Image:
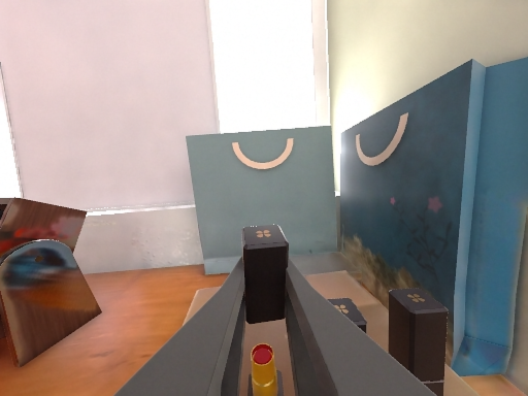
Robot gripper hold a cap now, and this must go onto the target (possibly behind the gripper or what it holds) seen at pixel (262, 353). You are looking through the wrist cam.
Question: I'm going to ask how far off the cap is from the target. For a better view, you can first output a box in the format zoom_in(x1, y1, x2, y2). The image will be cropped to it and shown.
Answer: zoom_in(140, 170, 340, 370)
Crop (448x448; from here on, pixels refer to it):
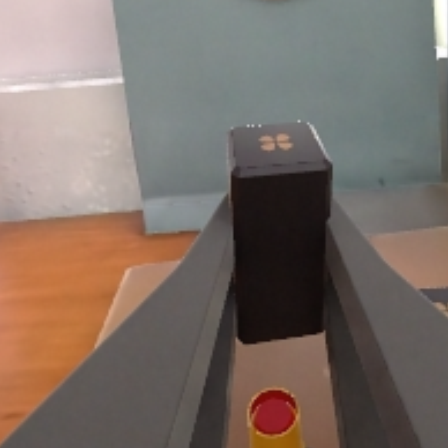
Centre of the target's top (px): (273, 411)
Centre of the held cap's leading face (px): (276, 300)
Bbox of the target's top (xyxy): [247, 387, 299, 437]
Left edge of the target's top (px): (247, 414)
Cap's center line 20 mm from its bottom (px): (276, 233)
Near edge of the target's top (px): (275, 437)
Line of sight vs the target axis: 43 deg
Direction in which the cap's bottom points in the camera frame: [0.01, 0.95, 0.30]
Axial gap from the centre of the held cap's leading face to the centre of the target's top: 28.6 mm
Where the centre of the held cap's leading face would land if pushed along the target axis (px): (285, 403)
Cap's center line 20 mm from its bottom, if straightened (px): (270, 224)
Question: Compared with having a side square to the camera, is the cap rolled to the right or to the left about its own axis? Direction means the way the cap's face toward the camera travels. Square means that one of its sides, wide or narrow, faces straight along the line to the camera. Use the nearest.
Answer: Right
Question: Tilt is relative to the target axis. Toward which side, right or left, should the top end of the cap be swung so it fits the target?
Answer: left
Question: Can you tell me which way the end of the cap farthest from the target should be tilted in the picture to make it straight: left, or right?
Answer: Left
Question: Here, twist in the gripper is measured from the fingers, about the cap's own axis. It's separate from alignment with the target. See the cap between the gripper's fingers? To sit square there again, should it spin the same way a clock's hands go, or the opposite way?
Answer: It should spin the same way as a clock's hands, by 8°.
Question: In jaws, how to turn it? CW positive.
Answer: +8°
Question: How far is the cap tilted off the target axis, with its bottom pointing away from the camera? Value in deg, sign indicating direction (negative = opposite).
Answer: 11
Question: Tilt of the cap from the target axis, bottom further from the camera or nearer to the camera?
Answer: Further
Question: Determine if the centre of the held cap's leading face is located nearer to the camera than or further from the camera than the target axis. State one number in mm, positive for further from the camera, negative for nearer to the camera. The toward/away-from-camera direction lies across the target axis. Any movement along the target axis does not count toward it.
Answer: 1.6
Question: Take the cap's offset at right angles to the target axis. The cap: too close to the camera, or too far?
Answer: Too far
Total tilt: 11 deg
